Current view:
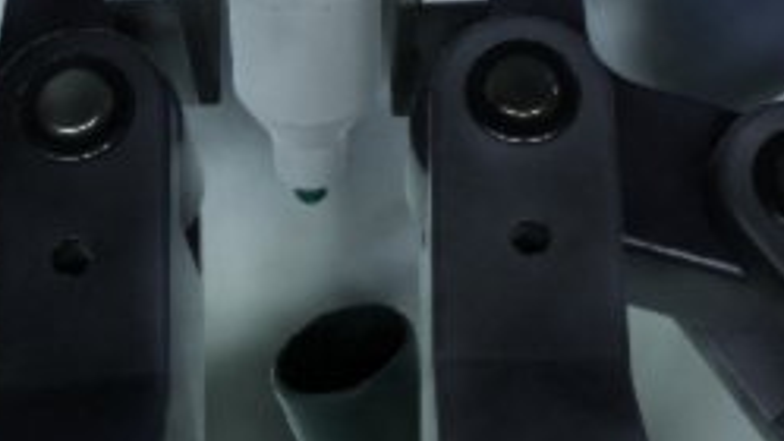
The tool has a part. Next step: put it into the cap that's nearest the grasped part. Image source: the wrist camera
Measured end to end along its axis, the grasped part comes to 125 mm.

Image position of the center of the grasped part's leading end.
[311, 198]

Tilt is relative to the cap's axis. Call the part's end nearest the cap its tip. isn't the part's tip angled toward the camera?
no

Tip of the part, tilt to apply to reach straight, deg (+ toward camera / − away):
16°

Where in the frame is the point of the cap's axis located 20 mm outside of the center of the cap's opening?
[278, 200]

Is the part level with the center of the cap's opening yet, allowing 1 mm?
no

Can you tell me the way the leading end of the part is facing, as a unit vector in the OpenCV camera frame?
[0.00, 0.83, 0.56]

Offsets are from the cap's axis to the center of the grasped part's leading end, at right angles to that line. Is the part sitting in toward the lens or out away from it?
out

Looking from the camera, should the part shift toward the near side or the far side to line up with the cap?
Near side

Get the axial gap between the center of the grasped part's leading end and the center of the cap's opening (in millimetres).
17.9 mm

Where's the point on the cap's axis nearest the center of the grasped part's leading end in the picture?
[285, 216]

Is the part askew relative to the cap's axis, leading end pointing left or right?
left

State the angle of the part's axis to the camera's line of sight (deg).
49 degrees

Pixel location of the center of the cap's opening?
[341, 348]

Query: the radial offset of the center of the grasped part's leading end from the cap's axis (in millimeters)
3.5 mm
